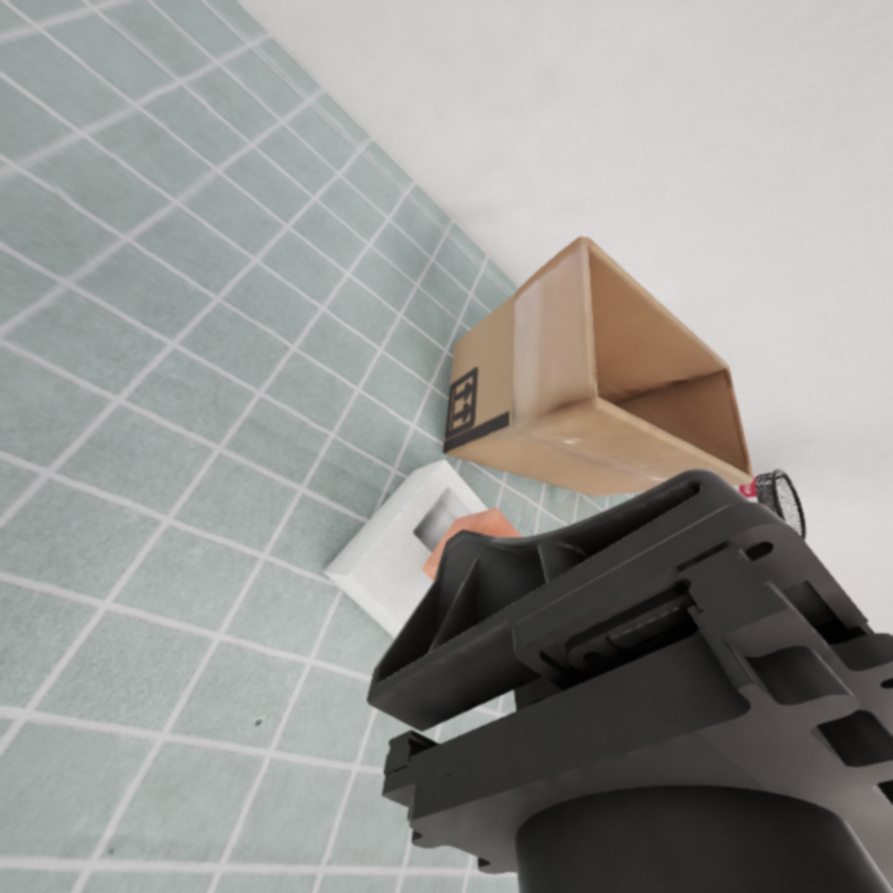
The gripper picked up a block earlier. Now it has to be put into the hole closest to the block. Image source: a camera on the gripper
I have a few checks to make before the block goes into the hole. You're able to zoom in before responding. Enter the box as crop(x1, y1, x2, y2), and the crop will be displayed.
crop(310, 360, 610, 660)
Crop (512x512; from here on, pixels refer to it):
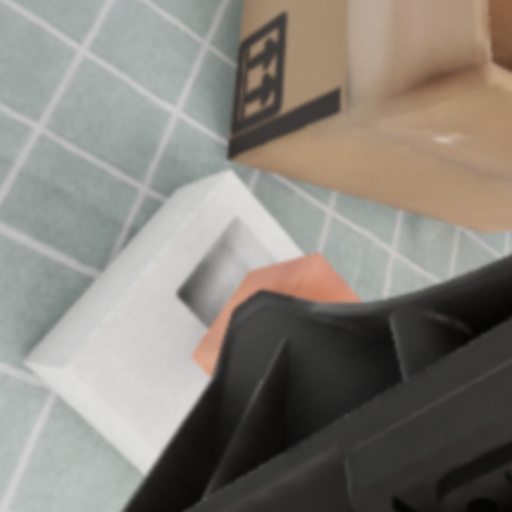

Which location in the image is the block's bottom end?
(257, 349)

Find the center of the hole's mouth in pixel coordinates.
(241, 290)

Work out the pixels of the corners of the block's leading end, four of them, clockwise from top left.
(248, 269), (316, 343), (267, 437), (188, 356)

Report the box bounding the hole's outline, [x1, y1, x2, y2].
[174, 214, 300, 370]

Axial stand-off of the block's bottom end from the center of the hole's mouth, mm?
13.5 mm

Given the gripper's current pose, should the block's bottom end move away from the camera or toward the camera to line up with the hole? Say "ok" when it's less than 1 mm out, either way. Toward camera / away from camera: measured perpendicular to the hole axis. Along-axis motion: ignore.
Away

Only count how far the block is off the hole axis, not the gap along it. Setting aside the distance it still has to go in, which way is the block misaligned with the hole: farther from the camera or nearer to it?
Nearer

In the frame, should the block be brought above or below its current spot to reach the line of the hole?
Above

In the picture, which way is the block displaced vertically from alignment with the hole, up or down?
Down

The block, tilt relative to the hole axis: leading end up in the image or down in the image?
Down

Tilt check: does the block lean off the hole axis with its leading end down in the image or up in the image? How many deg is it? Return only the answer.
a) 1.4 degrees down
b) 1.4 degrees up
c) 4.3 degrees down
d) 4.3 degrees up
c
